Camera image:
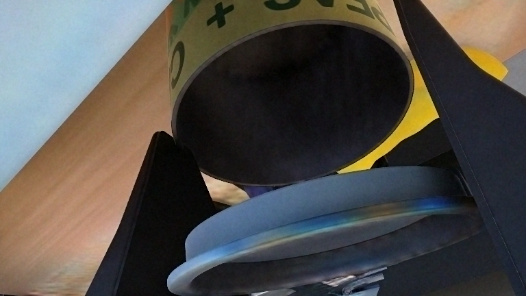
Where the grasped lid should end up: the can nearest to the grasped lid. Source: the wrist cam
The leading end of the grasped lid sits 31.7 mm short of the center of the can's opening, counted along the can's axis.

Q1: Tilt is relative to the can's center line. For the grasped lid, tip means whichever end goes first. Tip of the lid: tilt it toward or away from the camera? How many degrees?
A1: Away, 12°
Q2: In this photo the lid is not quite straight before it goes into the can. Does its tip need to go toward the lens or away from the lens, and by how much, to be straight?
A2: Away from the lens, 12°
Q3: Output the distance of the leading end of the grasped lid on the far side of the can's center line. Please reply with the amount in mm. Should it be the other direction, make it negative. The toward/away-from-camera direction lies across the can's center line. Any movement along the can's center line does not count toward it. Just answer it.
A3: -3
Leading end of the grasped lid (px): [320, 221]
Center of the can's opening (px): [294, 121]
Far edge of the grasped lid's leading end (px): [327, 245]
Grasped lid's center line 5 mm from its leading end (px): [326, 244]
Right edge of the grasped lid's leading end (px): [456, 189]
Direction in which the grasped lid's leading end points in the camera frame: [-0.19, -0.89, 0.41]
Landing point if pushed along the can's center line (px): [291, 113]
